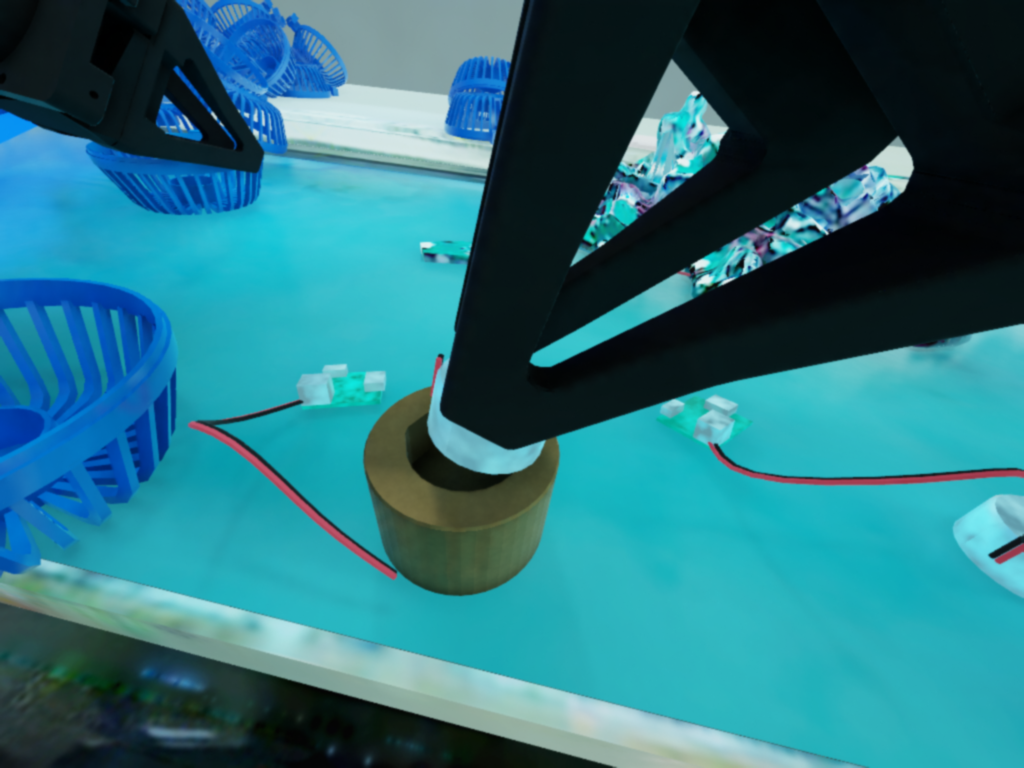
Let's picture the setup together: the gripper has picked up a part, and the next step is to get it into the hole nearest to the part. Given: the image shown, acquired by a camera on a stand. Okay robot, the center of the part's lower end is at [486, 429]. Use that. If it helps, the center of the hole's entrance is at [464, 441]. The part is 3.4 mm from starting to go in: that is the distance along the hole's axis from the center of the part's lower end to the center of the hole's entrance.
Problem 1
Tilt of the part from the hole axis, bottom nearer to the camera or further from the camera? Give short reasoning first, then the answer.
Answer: Bottom at [486, 429]
10 mm back along its center line: [498, 390]
If it were straight, that would be at [488, 392]
The difference has a component of 2.4 px further from the camera
At about 3.41 px/mm, that's 2.4 / 3.41 = 0.7 mm
Its rear end leans asin(0.7 / 10) = 4° that way, so its bottom points nearer to the camera
=> nearer
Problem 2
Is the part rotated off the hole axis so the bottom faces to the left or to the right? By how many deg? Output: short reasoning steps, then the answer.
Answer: Bottom at [486, 429]
10 mm back along its center line: [498, 390]
If it were straight, that would be at [488, 392]
The difference has a component of 9.7 px to the right
At about 5.26 px/mm, that's 9.7 / 5.26 = 1.8 mm
Its rear end leans asin(1.8 / 10) = 10° that way, so its bottom points to the left
=> 10° left
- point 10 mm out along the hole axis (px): [464, 406]
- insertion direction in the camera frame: [-0.08, 0.77, 0.63]
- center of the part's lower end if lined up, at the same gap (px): [464, 429]
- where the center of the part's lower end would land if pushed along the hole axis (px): [485, 440]
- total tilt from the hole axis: 11°
